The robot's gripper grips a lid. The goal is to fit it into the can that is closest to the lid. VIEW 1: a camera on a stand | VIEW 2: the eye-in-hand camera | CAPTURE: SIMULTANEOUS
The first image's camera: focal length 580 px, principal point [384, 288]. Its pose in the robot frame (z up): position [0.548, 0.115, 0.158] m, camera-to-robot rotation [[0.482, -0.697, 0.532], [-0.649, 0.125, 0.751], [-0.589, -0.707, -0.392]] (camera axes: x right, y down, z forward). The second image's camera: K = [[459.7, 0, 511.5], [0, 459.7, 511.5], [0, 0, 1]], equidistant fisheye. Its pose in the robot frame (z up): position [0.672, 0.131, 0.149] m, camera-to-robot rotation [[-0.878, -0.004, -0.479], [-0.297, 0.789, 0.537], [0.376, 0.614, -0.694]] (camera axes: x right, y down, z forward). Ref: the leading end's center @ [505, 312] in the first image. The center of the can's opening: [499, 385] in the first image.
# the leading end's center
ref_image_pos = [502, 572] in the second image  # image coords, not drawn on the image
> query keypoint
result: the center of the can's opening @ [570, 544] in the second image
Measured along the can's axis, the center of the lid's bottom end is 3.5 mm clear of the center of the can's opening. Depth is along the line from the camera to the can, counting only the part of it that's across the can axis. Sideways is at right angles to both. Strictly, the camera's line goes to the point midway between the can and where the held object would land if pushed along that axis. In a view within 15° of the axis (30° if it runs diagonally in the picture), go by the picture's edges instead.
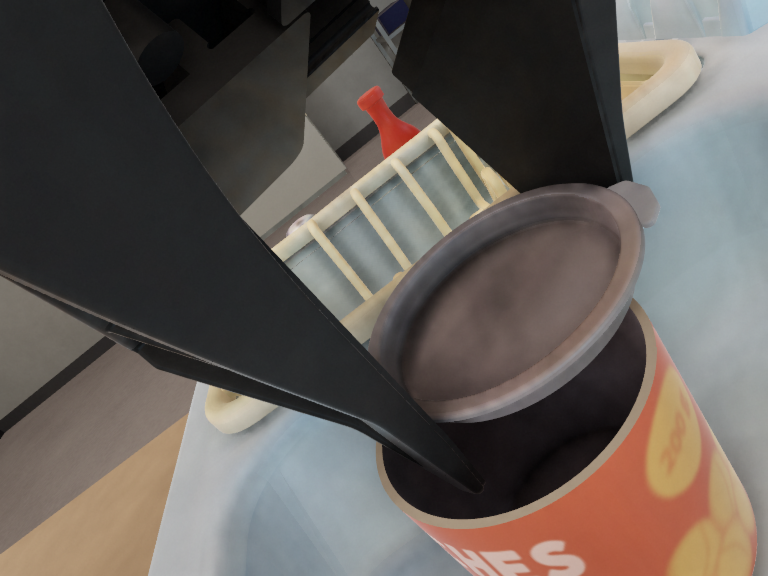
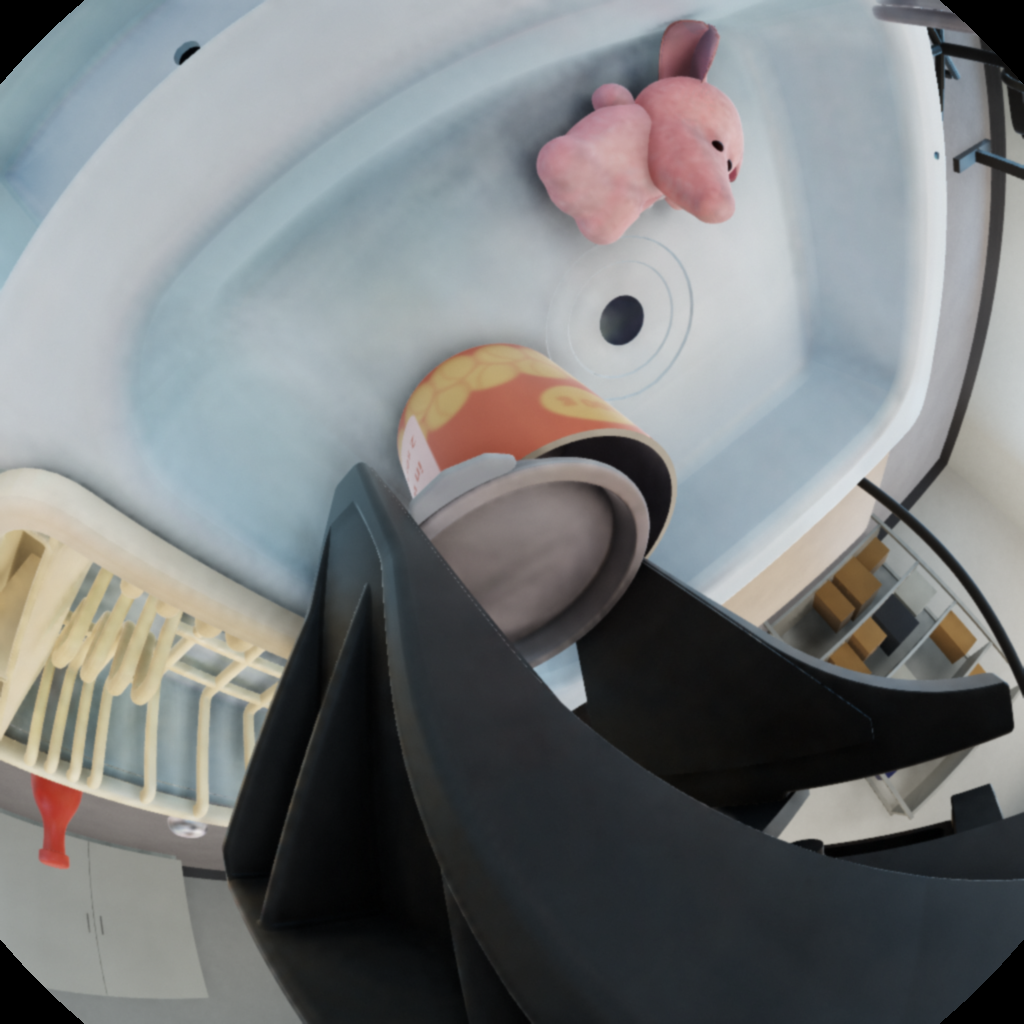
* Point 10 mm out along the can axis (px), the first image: [473, 353]
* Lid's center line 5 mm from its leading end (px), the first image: [494, 297]
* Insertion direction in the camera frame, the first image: [0.59, 0.71, 0.39]
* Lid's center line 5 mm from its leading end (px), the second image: [512, 588]
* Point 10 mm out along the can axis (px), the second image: [590, 573]
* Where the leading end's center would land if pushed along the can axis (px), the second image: [497, 561]
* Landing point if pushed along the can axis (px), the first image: [513, 323]
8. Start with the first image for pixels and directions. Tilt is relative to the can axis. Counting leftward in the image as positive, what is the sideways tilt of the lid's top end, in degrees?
2°
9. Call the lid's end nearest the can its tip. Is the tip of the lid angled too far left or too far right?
Too far right
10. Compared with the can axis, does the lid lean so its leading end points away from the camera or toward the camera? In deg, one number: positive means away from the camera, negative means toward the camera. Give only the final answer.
3
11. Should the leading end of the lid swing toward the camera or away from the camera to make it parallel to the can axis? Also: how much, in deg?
Toward, 3 deg
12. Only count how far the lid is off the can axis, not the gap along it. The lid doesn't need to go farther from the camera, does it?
No, it doesn't.
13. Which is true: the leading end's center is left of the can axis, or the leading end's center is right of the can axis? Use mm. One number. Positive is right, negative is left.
10
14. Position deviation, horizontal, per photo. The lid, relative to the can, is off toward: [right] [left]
Right
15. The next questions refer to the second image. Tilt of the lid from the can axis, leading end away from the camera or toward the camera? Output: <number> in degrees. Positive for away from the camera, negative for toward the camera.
-2
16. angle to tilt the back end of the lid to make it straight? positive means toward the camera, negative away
+2°
